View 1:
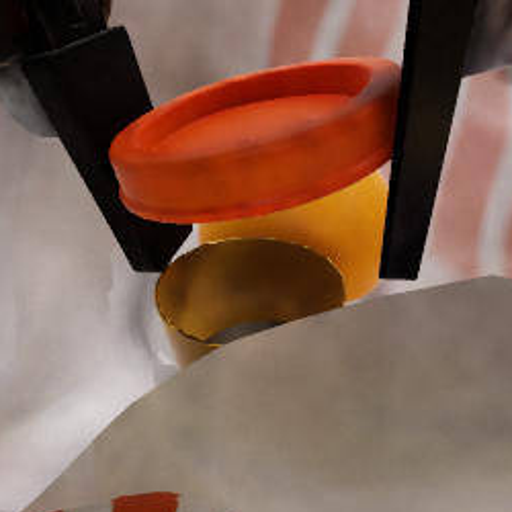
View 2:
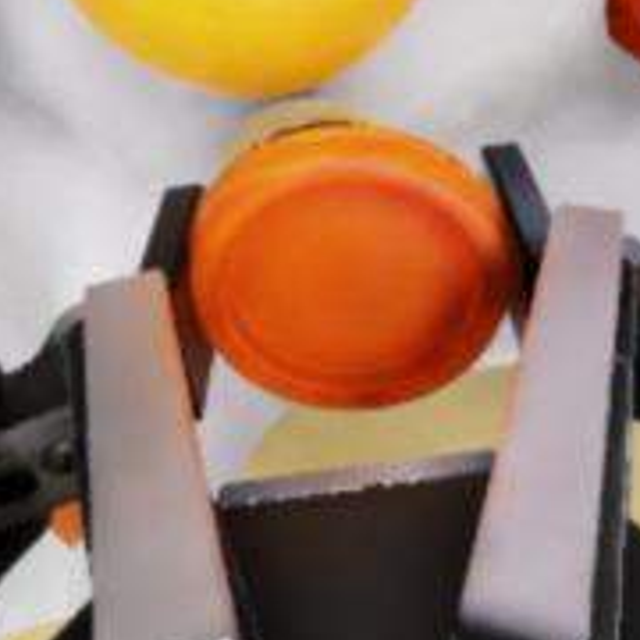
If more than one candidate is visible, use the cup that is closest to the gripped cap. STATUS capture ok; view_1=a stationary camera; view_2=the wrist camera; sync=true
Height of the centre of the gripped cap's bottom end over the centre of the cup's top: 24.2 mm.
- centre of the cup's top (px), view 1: [249, 282]
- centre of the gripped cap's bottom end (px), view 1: [255, 155]
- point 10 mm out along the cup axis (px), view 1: [247, 241]
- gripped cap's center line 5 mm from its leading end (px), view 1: [249, 122]
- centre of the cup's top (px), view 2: [329, 226]
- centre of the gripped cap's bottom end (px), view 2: [351, 264]
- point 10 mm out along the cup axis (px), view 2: [337, 250]
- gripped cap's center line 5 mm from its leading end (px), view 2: [351, 281]
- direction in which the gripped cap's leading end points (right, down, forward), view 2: [-0.03, -0.44, 0.90]
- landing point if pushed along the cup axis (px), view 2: [330, 203]
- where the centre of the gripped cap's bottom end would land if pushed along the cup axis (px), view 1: [259, 272]
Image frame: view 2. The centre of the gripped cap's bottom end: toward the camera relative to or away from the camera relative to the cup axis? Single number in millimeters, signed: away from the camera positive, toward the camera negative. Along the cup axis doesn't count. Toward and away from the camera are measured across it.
-4.5
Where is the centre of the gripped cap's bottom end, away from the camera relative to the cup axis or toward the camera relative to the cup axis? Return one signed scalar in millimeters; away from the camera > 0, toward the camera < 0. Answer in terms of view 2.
-4.5
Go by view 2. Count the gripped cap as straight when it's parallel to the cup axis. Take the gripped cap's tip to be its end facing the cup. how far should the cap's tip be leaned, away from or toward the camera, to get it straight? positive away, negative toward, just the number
+2.1°
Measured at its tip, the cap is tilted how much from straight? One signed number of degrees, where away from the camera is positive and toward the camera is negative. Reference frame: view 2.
-2.1°
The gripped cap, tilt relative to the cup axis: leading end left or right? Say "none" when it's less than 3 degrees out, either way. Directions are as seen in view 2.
right
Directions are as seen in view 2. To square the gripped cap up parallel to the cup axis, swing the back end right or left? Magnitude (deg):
10.1 degrees right
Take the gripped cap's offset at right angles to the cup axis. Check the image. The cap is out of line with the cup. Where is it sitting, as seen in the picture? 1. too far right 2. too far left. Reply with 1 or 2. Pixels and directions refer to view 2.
1
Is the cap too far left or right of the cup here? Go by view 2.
right
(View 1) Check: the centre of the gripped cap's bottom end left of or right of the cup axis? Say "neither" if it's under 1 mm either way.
right
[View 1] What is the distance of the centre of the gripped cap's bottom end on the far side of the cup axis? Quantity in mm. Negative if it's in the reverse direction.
4.1
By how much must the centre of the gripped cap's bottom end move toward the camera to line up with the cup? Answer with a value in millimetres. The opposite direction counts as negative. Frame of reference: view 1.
4.1
